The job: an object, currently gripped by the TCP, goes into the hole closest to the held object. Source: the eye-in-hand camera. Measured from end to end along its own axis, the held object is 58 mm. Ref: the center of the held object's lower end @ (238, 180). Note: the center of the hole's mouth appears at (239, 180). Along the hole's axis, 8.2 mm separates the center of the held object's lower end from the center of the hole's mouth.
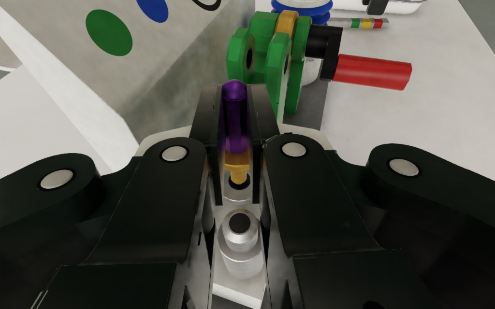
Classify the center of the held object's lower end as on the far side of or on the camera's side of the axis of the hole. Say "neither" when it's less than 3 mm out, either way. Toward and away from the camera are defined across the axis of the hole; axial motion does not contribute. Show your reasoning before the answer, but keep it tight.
Leading end at (238, 180), hole at (239, 180)
Gap along the axis ≈ 8.2 mm
Pushed straight in, it lands at (239, 188)
Its miss has a component of 8.5 px towards the camera
Scale that way ≈ 1.56 px/mm
Offset = 8.5 / 1.56 = 5.4 mm
=> Camera's side

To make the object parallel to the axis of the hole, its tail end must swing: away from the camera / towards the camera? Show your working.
If it were straight, the object would be seen about 32° from end-on
It's seen about 34° from end-on
Its tail end leans 34 - 32 = 2° away from the camera, so its leading end points towards the camera
=> Towards

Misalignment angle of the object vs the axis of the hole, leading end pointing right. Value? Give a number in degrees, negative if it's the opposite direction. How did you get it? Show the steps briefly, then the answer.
Leading end at (238, 180)
50 mm back along its center line: (235, 102)
If it were straight, that would be at (231, 106)
The difference has a component of 4.1 px right
At about 2.8 px/mm, that's 4.1 / 2.8 = 1.5 mm
Its tail end leans asin(1.5 / 50) = 2° that way, so its leading end points left
=> -2

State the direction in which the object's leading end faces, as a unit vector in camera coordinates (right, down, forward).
[0.00, 0.65, 0.76]

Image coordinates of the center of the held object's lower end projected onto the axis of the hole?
(238, 171)

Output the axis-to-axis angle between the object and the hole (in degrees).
3
